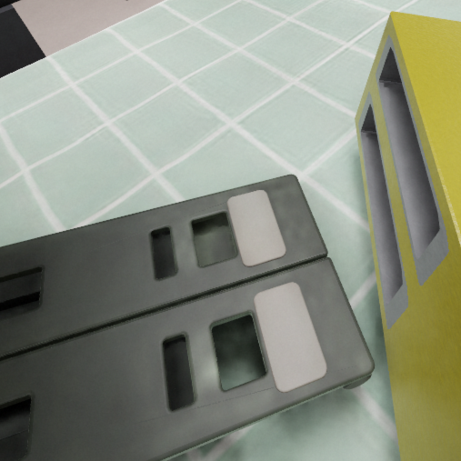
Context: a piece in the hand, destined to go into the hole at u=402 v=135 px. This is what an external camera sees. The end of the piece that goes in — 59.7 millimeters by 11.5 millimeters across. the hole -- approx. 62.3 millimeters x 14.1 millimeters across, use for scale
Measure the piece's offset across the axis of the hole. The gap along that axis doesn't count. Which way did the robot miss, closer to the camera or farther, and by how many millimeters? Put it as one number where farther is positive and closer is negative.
+20.3 mm

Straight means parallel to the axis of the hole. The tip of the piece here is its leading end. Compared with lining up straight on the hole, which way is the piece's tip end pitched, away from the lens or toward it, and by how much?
Away from the lens, 6°

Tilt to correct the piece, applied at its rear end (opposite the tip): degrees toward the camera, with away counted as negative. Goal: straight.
-6°

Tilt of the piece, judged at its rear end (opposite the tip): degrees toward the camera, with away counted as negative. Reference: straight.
6°

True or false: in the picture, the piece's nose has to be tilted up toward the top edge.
False

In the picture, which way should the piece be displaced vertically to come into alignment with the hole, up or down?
Up
